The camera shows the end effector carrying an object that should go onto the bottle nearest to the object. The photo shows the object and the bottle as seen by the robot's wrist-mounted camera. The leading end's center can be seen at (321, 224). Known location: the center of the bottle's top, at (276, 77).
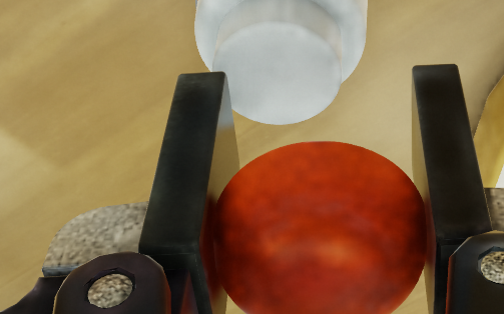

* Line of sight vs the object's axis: 41°
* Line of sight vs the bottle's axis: 38°
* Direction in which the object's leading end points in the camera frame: [-0.07, -0.50, 0.86]
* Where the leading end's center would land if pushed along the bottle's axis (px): (324, 80)
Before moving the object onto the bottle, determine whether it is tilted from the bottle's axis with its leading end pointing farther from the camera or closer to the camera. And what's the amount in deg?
6° farther
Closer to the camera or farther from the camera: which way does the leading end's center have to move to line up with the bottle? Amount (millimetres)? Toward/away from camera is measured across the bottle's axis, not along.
0.1 mm closer
